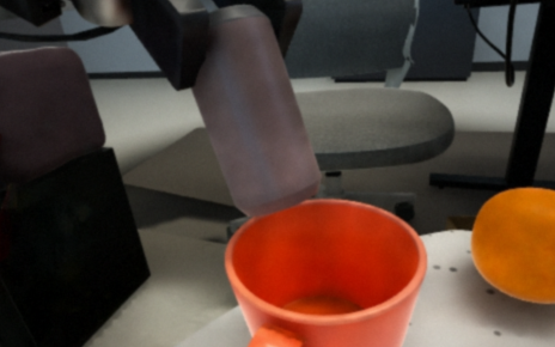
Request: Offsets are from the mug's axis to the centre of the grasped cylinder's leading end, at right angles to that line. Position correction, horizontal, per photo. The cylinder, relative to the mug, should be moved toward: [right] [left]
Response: Right
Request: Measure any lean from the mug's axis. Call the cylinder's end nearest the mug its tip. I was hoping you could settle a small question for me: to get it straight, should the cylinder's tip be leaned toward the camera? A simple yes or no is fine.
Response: No
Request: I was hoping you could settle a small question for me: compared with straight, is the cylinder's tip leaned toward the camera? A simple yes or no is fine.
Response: Yes
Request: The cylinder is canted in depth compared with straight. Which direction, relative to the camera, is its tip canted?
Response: Toward the camera
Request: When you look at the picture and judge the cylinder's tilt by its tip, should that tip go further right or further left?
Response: The tip should go further left.
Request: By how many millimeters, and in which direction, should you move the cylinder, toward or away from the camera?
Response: 8.4 mm toward the camera
